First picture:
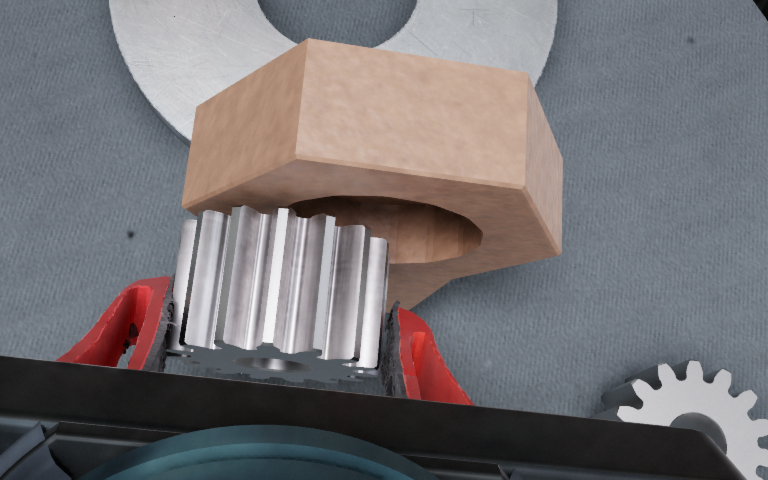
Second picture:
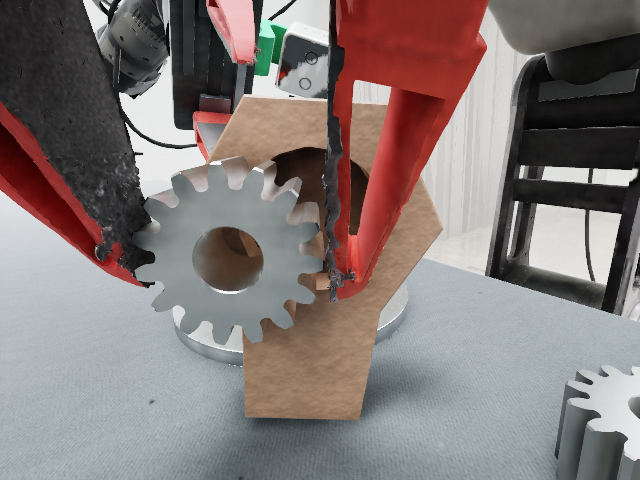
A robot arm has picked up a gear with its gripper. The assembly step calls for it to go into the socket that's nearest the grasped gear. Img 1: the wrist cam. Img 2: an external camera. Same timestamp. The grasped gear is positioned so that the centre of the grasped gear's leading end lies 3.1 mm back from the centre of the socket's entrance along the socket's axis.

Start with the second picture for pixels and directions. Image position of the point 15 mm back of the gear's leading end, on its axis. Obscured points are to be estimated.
[237, 246]
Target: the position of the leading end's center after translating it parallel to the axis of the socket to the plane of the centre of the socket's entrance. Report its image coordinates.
[250, 229]
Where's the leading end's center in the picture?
[248, 231]
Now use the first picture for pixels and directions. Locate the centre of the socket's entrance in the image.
[377, 233]
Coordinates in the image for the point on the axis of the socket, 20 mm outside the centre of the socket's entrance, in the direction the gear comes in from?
[369, 328]
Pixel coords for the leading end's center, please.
[287, 240]
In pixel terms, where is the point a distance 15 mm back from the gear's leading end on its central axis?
[279, 312]
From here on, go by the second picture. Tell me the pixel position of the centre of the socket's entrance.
[311, 222]
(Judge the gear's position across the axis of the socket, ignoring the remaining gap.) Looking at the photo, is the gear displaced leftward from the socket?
Yes
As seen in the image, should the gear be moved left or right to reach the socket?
Right
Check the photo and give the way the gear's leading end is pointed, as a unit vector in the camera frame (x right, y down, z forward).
[-0.01, -0.27, 0.96]
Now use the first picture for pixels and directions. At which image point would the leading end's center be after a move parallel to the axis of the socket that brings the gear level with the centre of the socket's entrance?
[289, 226]
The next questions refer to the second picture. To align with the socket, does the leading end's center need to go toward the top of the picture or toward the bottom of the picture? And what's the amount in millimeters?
Up, 2 mm
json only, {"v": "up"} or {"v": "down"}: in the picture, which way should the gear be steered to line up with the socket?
{"v": "up"}
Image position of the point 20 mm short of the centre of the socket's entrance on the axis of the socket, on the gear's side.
[311, 241]
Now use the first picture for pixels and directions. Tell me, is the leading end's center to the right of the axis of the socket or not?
No
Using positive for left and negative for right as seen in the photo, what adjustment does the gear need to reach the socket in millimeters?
-18 mm
